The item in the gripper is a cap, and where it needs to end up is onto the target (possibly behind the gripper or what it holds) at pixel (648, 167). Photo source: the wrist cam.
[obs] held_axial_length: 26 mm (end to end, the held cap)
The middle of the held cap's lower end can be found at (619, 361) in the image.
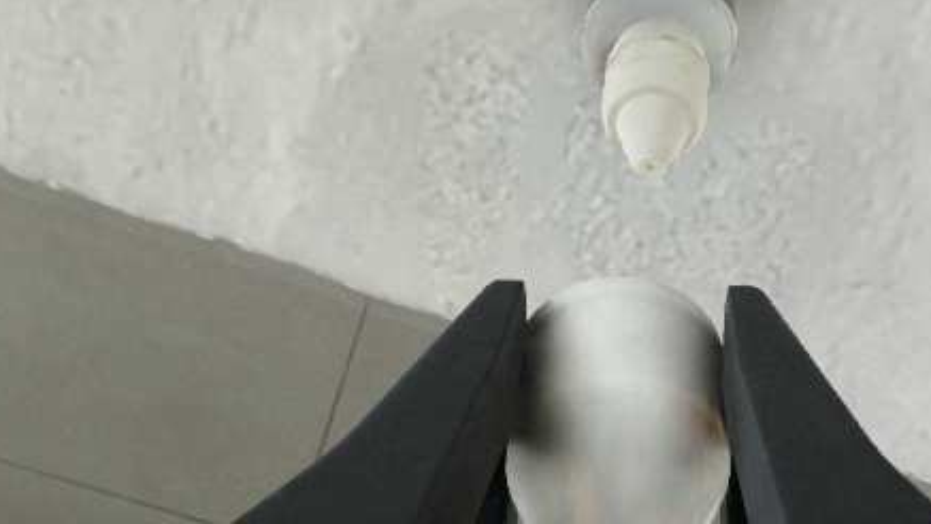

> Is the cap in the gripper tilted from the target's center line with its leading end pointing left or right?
Left
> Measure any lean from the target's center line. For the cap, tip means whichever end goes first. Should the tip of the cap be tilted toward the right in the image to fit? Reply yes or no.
yes
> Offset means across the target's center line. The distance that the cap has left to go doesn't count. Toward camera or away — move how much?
2 mm away from the camera.
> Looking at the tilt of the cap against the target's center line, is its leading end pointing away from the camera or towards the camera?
Away
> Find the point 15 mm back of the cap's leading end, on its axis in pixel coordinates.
(619, 475)
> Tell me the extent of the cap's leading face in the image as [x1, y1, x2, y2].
[515, 274, 723, 443]
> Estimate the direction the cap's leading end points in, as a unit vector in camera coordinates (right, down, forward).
[-0.05, -0.40, 0.91]
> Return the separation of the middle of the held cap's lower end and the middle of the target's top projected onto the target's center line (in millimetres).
36 mm
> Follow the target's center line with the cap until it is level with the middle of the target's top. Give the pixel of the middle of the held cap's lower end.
(650, 151)
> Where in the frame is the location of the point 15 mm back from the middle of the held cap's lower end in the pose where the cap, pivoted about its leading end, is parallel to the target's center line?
(600, 489)
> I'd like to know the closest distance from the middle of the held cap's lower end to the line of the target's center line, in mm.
2 mm
